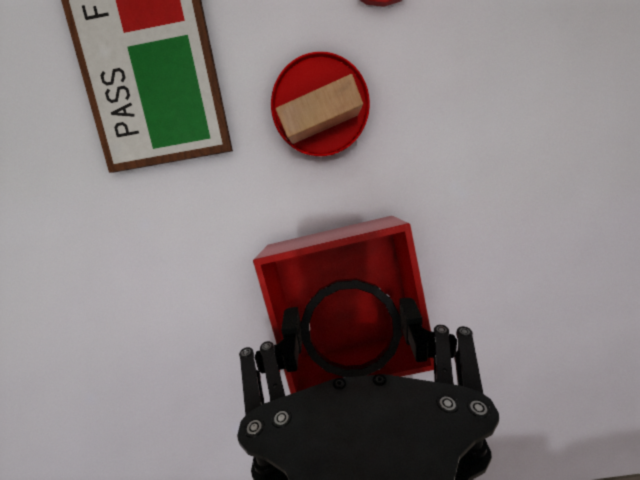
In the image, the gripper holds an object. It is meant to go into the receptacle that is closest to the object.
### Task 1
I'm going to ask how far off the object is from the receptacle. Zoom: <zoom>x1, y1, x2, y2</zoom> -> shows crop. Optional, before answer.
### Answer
<zoom>180, 160, 500, 480</zoom>
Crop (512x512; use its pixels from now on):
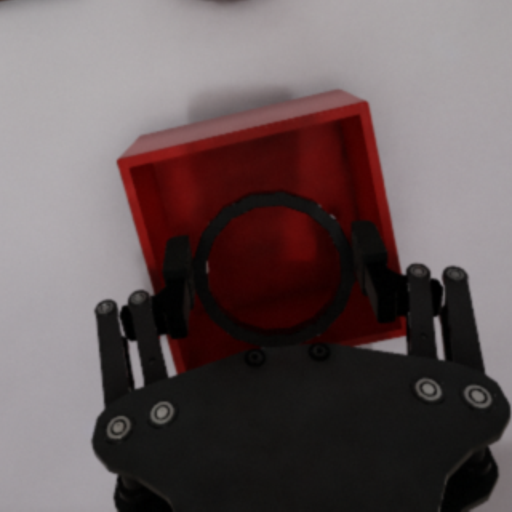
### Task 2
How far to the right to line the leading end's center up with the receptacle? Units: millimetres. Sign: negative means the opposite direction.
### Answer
-0.4
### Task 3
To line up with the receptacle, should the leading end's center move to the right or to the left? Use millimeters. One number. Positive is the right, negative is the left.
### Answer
-0.4
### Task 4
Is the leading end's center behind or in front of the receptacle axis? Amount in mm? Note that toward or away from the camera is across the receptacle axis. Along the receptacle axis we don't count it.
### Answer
Behind, 4.4 mm
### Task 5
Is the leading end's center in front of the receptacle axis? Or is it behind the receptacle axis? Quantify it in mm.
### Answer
Behind, 4.4 mm
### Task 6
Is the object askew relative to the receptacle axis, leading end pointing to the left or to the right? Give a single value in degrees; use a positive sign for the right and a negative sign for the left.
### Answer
0
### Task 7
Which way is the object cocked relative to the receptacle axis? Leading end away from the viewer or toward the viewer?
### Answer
Away
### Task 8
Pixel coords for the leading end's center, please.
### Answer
(272, 266)
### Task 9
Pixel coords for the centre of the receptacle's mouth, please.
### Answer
(268, 250)
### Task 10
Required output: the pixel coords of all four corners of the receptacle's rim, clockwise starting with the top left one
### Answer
(127, 167), (360, 113), (403, 329), (185, 374)
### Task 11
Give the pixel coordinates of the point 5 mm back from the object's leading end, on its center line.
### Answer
(273, 271)
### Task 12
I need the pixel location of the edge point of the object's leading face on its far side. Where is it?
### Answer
(285, 340)
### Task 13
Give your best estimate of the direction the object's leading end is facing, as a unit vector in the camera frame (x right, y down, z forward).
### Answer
[0.04, -0.10, 0.99]
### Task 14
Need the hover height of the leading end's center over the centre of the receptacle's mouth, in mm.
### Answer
4.1 mm
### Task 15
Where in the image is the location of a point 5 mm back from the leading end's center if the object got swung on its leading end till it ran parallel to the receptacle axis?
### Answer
(273, 272)
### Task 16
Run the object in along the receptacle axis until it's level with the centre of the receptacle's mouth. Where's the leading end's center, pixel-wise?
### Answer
(271, 261)
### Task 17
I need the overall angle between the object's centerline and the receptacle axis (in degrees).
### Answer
5 degrees
